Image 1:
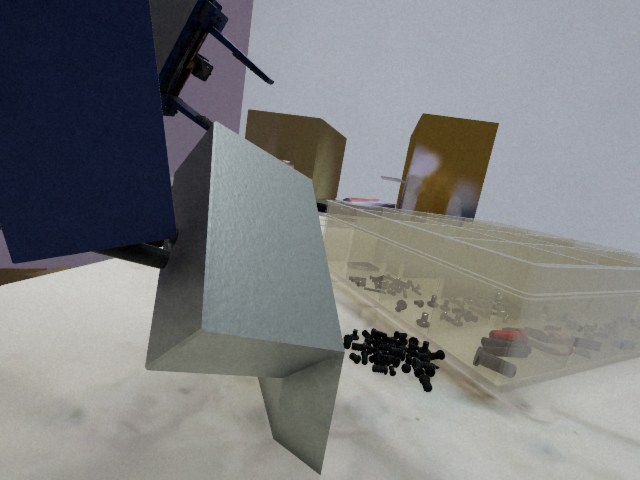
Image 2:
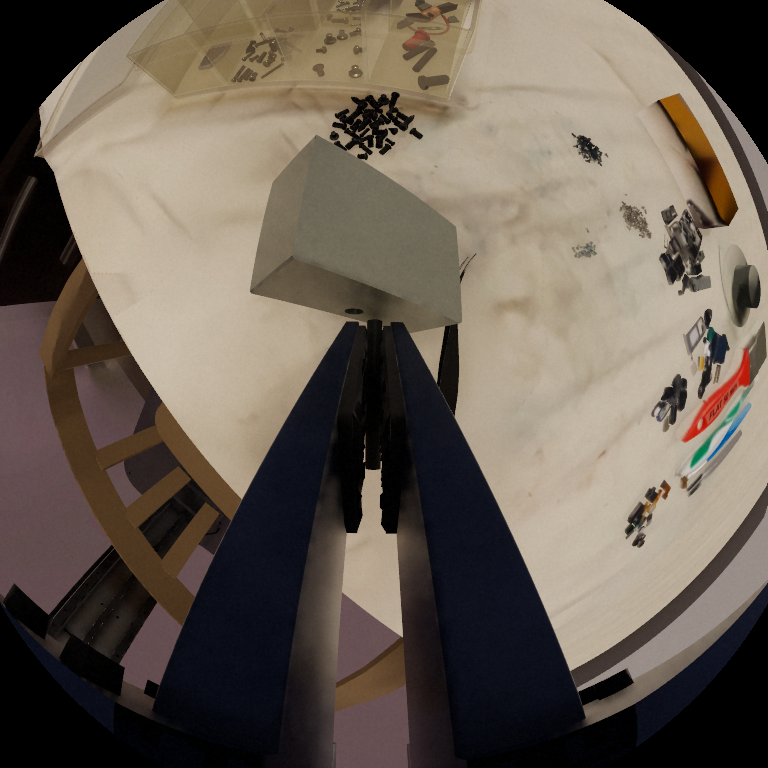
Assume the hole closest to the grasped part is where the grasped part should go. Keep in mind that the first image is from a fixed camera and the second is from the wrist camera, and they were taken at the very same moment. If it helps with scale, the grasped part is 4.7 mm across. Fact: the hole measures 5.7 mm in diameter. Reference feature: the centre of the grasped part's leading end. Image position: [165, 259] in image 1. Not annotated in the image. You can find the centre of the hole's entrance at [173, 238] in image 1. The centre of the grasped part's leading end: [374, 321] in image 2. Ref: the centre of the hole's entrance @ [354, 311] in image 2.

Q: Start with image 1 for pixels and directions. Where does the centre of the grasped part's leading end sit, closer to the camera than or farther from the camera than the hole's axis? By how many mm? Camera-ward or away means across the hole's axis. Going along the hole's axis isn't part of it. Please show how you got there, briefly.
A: Image 1: leading end at [165, 259], hole at [173, 238]
Image 2: leading end at [374, 321], hole at [354, 311]
Let g be the gap along the axis, d the offset away from image 1's camera, and s the offset downward in image 1
s ≈ 5.5 mm
In image 1 it looks 0.0 mm out along the axis: 0.96 g + 0.29 d - 0.01 s = 0.0
In image 2 it looks 6.6 mm across the axis (right is positive): -0.96 d + 0.28 s = 6.6
Solving: g = 1.6 mm, d = -5.3 mm
=> Closer, 5.3 mm
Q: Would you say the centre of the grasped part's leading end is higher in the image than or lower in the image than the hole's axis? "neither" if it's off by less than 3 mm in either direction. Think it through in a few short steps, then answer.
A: Leading end at [165, 259], hole at [173, 238]
Gap along the axis ≈ 1.7 mm
Pushed straight in, it lands at [171, 261]
Its miss has a component of 22.2 px down in the image
Scale that way ≈ 4.02 px/mm
Offset = 22.2 / 4.02 = 5.5 mm
=> Lower
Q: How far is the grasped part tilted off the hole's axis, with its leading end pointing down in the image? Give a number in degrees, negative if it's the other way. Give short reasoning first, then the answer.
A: Leading end at [165, 259]
10 mm back along its center line: [119, 247]
If it were straight, that would be at [119, 247]
The difference has a component of 0.6 px down in the image
At about 4.62 px/mm, that's 0.6 / 4.62 = 0.1 mm
Its rear end leans asin(0.1 / 10) = 1° that way, so its leading end points up in the image
=> -1
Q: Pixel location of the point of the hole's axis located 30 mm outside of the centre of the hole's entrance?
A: [25, 190]
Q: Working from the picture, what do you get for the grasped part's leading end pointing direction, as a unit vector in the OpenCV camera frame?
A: [0.70, 0.31, 0.65]
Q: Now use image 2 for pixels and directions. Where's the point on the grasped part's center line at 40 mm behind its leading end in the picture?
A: [373, 451]
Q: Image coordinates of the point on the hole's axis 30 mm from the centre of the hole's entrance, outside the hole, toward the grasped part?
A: [350, 412]
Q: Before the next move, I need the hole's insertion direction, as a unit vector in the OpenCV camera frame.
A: [0.02, -1.00, 0.09]
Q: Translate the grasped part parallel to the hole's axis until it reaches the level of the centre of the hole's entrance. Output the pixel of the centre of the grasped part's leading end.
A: [374, 316]
